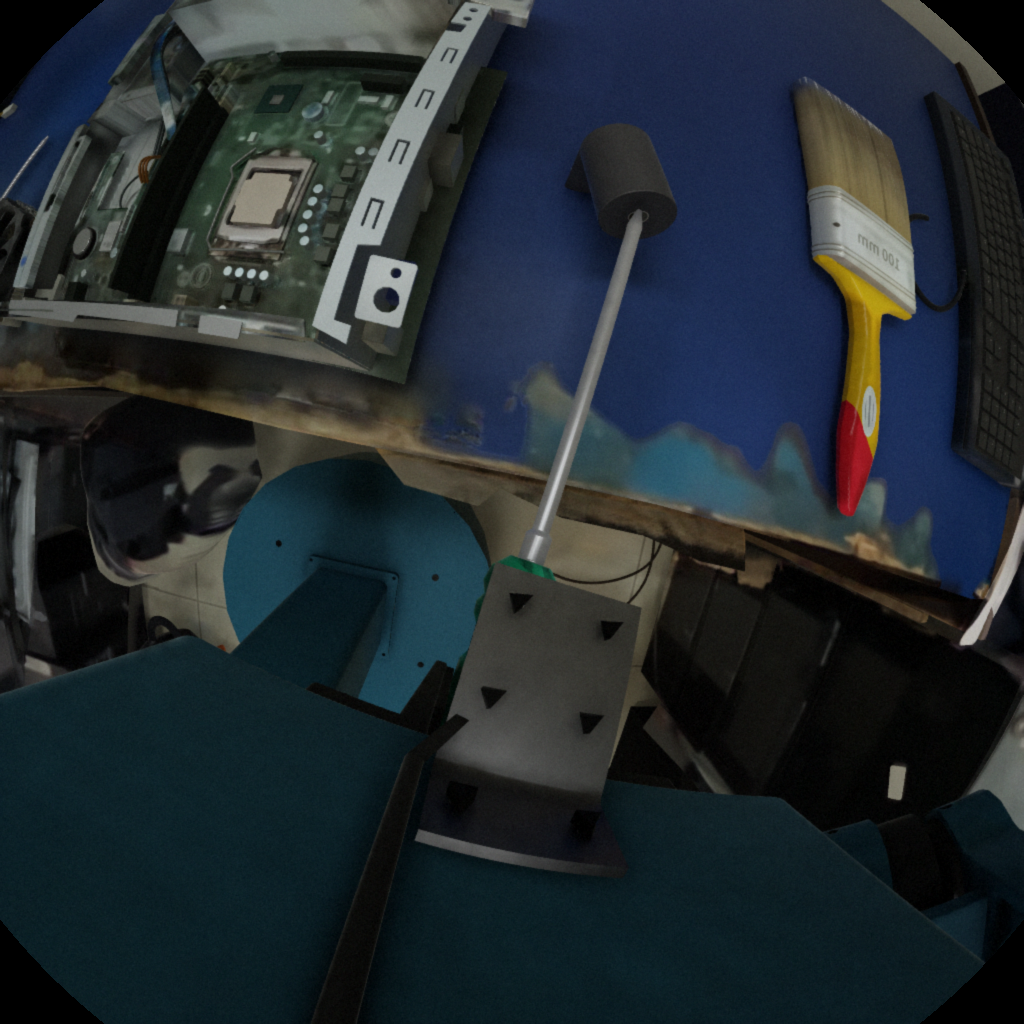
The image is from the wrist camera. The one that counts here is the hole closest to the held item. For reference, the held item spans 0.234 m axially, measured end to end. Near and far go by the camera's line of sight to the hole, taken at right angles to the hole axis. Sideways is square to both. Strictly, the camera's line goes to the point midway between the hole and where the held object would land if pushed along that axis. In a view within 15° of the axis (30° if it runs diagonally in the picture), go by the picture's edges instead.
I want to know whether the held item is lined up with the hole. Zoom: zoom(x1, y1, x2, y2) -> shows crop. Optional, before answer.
zoom(600, 170, 700, 270)
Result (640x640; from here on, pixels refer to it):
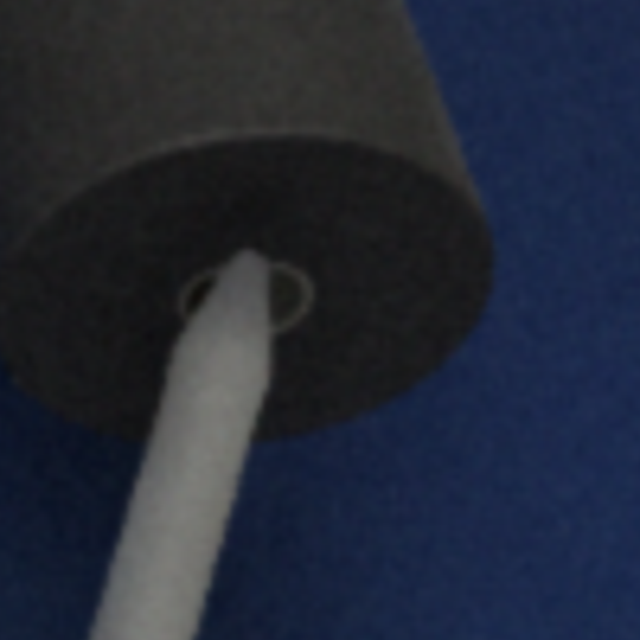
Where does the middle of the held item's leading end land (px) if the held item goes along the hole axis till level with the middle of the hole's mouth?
[243, 231]
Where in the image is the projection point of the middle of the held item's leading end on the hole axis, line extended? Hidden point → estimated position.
[253, 327]
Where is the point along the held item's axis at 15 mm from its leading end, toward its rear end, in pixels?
[207, 407]
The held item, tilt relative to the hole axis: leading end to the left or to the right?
right
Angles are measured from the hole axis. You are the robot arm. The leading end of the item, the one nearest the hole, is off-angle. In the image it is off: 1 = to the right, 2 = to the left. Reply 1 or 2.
1
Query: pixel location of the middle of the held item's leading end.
[252, 257]
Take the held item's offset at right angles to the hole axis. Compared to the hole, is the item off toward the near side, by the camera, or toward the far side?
Toward the near side, 8 mm.
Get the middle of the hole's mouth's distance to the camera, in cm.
21.5 cm
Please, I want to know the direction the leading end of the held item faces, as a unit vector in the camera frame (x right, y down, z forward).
[0.32, -0.94, 0.06]
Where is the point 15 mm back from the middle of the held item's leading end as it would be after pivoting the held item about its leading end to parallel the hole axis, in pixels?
[302, 425]
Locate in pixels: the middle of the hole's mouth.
[245, 300]
